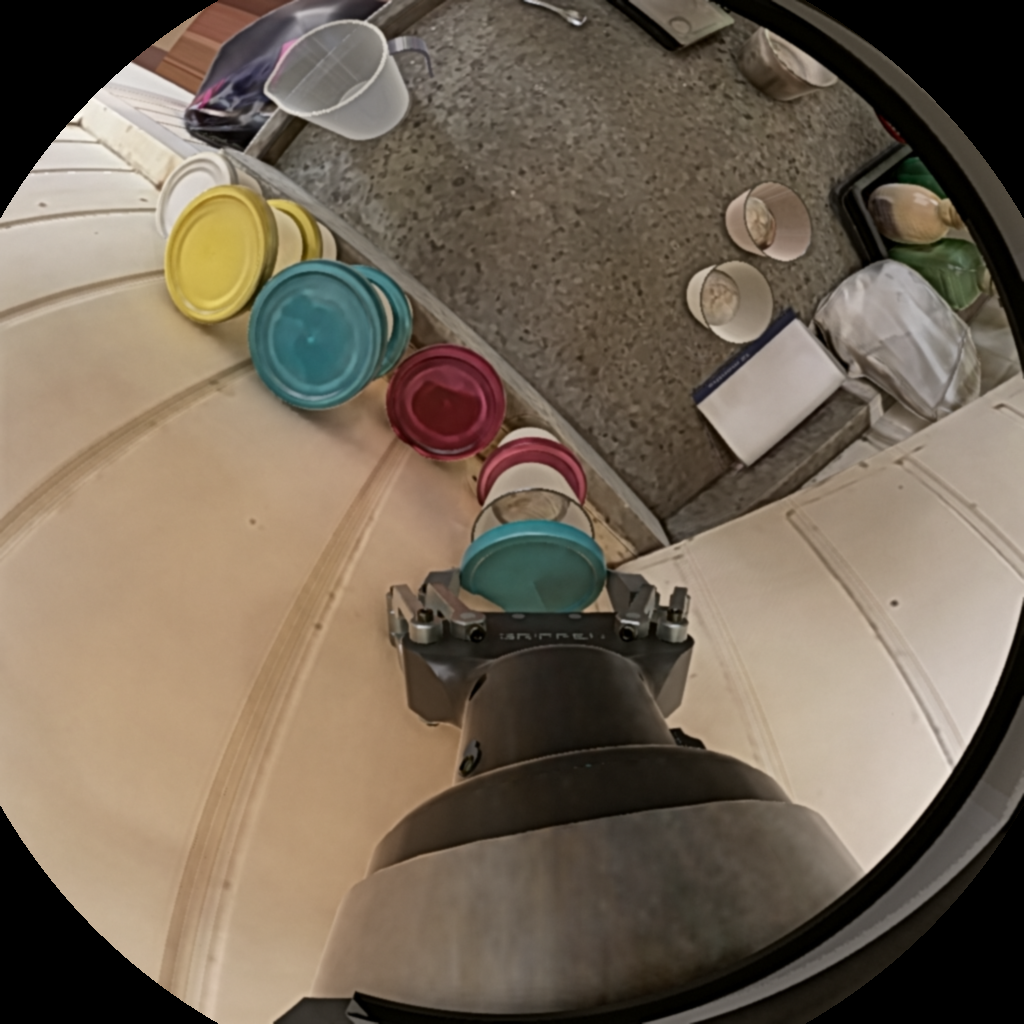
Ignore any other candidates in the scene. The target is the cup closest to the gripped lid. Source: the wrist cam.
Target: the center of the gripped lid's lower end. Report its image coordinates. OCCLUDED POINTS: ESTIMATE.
[532, 573]
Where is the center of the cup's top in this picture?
[533, 543]
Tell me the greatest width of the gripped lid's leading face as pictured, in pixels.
146
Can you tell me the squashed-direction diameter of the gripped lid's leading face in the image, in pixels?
94
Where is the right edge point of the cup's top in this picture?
[595, 539]
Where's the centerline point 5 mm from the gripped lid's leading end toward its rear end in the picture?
[533, 580]
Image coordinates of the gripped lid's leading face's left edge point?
[460, 576]
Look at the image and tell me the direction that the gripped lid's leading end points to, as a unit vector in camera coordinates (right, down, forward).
[0.00, -0.67, 0.75]
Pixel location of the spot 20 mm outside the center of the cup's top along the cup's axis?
[534, 564]
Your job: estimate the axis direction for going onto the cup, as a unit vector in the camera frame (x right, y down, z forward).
[0.01, -0.54, 0.84]
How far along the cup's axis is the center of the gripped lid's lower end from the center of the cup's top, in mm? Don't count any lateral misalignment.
28.8 mm
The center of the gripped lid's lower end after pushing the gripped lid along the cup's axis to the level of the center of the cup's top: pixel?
[531, 542]
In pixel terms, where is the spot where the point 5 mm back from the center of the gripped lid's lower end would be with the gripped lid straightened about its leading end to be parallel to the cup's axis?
[533, 579]
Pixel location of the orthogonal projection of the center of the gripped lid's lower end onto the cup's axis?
[534, 574]
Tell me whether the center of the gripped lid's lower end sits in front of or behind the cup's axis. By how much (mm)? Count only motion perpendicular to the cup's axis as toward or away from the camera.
0.7 mm in front
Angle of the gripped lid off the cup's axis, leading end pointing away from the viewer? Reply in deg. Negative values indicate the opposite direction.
-8.8
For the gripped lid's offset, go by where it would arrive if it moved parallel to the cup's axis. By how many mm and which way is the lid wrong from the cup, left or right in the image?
0.9 mm left
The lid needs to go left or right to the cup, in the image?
Right
